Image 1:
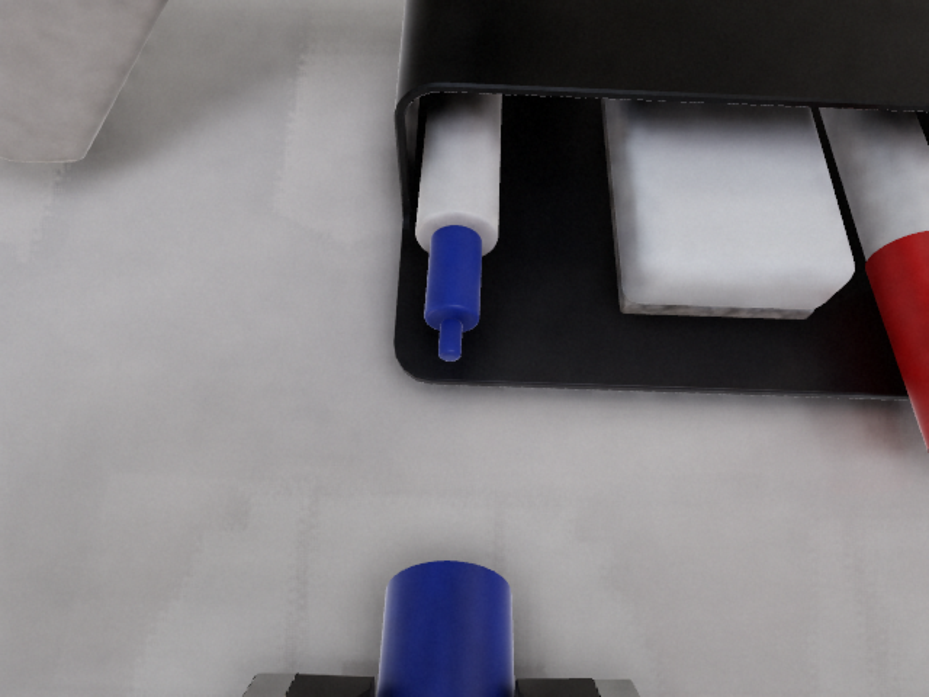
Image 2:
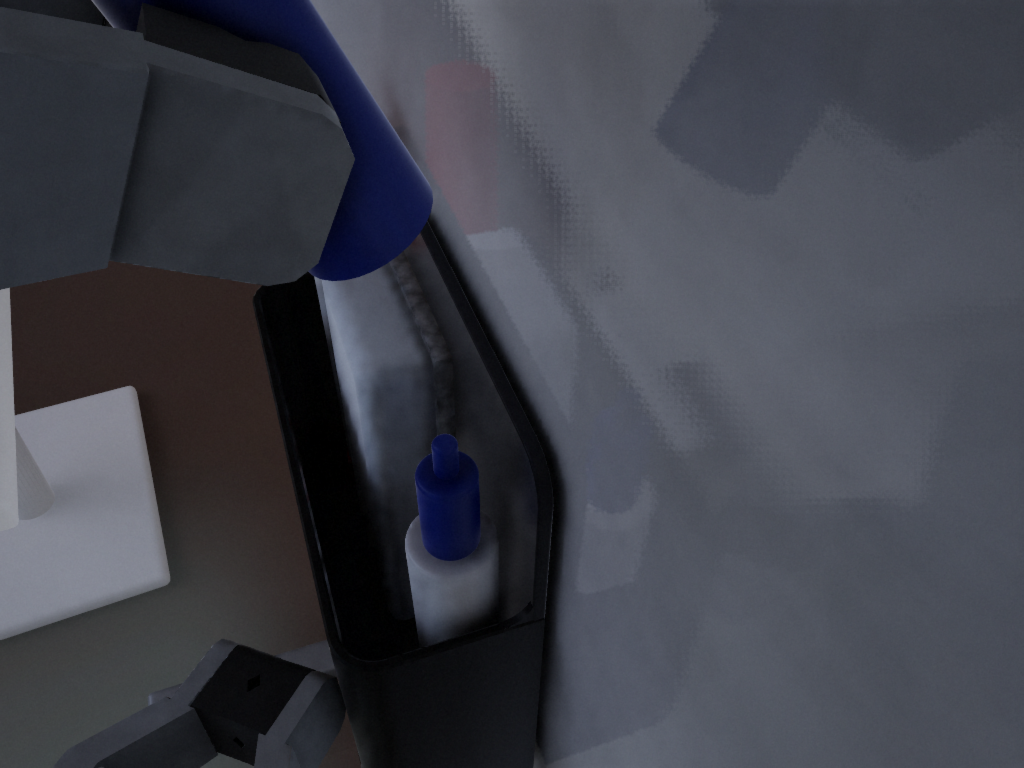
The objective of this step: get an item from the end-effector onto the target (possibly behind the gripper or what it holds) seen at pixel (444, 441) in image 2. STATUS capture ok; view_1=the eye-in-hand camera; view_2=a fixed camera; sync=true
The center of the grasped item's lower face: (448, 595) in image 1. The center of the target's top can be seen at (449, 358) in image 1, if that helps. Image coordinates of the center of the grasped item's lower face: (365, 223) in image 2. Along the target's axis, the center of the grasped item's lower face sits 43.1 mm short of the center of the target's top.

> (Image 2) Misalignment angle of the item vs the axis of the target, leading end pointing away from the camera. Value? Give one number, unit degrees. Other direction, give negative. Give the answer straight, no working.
5
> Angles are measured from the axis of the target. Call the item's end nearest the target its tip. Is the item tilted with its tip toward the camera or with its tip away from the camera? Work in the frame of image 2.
It's tilted 5° with its tip away from the camera.
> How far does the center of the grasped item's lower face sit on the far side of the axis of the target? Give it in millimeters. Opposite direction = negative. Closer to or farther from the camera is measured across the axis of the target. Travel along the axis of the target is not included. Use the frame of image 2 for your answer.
-0.1
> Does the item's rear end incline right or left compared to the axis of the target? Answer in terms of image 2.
left
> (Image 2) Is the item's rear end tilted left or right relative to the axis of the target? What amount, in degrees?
left, 24°
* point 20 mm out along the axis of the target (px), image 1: (444, 459)
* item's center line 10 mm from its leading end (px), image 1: (446, 663)
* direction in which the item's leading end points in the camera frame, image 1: [0.01, -0.64, 0.77]
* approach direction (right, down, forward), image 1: [0.03, -0.90, 0.43]
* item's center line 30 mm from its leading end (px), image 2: (215, 14)
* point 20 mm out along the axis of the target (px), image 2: (439, 351)
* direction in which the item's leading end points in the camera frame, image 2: [0.37, 0.56, 0.74]
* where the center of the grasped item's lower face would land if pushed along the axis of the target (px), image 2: (392, 446)
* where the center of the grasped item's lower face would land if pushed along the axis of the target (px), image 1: (458, 339)
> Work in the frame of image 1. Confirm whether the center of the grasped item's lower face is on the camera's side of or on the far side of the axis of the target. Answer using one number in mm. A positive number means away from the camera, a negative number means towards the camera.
-8.3
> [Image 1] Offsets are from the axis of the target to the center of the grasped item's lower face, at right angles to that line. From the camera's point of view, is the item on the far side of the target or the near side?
The near side
